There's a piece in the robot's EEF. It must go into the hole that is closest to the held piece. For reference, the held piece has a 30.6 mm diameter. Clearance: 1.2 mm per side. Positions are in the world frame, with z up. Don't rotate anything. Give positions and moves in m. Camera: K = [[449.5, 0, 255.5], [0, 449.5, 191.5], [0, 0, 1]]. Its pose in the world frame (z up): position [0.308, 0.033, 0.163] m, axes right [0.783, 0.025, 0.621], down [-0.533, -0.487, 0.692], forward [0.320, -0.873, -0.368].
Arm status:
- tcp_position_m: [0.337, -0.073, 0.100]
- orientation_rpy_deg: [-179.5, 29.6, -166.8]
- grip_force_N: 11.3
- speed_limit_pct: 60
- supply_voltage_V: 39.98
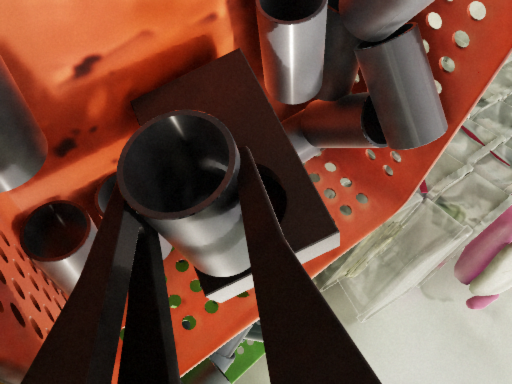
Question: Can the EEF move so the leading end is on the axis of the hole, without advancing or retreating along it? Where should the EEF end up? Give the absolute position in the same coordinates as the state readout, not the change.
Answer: [0.349, -0.070, 0.093]
